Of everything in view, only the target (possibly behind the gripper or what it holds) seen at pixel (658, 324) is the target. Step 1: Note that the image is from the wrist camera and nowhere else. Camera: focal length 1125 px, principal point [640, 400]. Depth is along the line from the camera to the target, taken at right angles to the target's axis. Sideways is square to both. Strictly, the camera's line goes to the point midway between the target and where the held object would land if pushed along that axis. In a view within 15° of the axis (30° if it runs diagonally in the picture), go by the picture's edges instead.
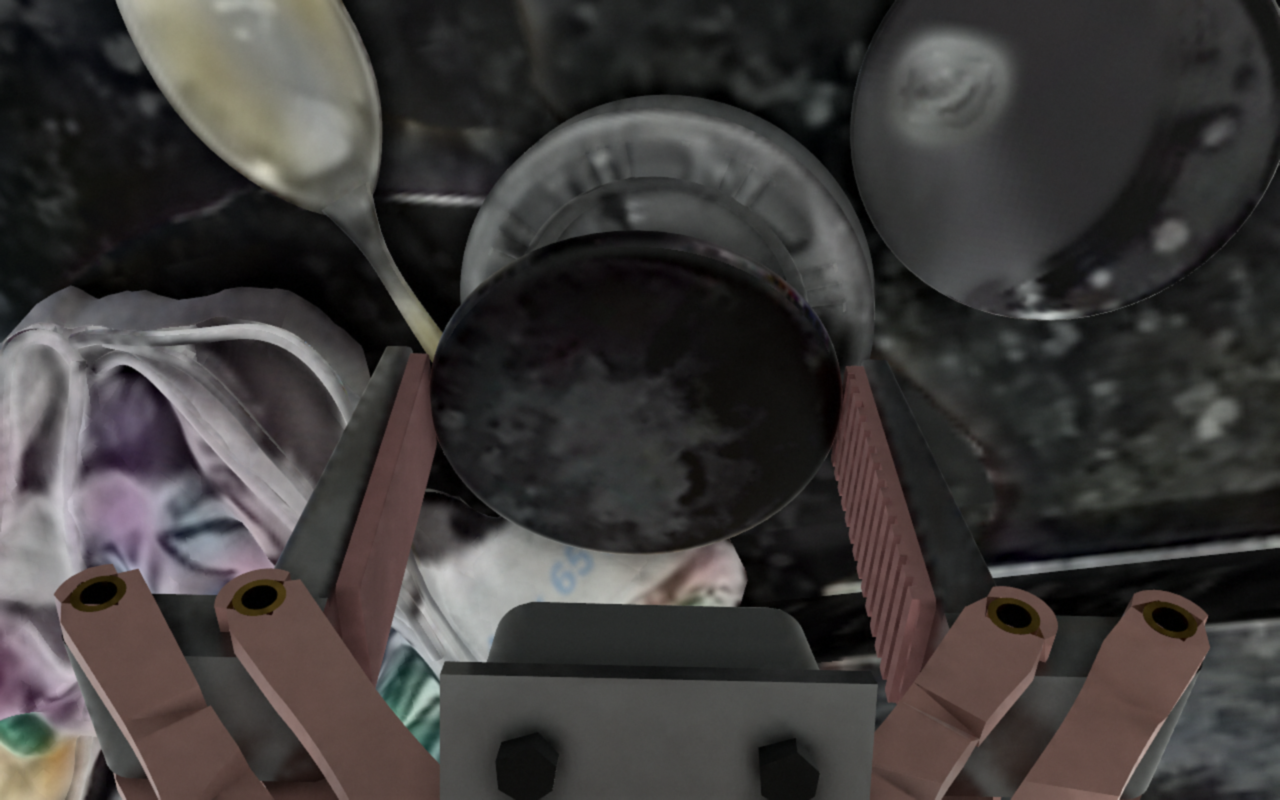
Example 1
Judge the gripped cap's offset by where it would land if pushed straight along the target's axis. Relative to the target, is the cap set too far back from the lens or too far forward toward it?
Too far back from the lens, 6.9 mm.
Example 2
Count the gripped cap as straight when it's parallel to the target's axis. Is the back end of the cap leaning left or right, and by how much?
Right, 15°
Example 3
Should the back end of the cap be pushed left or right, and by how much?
Left, 15°
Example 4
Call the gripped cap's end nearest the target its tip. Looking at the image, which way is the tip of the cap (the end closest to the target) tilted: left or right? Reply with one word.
left
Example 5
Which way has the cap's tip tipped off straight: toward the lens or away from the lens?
Toward the lens, by 9°.
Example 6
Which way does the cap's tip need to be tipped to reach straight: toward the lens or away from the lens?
Away from the lens, by 9°.
